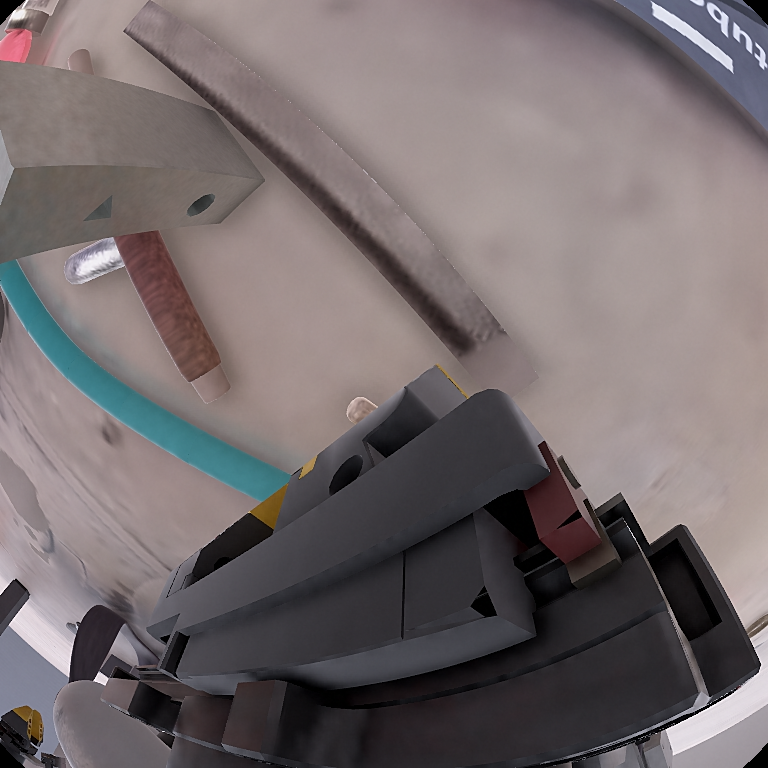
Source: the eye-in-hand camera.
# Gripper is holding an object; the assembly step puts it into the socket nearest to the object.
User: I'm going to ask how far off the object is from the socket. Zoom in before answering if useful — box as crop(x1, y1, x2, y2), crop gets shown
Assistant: crop(150, 170, 510, 530)
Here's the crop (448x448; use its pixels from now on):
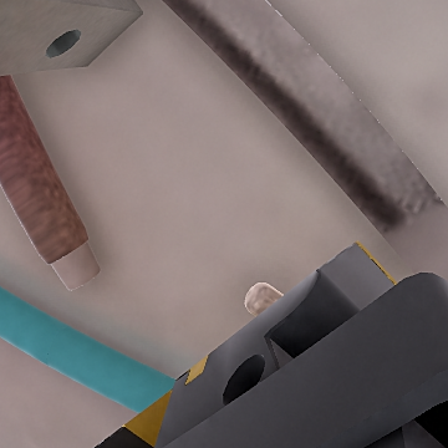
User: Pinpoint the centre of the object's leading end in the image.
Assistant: (253, 294)
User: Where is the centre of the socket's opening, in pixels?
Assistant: (63, 43)
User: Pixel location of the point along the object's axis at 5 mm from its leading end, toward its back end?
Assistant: (268, 304)
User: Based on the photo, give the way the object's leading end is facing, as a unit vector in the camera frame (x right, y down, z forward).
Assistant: [-0.68, -0.50, -0.54]
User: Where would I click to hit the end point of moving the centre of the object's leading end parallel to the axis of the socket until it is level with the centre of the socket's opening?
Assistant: (71, 41)
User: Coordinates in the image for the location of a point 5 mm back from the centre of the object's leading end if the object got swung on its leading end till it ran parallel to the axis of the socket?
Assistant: (265, 310)
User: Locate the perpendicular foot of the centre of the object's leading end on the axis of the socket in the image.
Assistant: (248, 301)
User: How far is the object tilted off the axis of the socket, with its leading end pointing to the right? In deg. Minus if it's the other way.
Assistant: -17
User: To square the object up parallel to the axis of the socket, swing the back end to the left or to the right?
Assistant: Left
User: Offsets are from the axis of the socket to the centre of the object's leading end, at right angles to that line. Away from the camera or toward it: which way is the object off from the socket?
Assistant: away
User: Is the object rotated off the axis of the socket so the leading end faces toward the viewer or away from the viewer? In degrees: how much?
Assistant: Toward, 16 deg
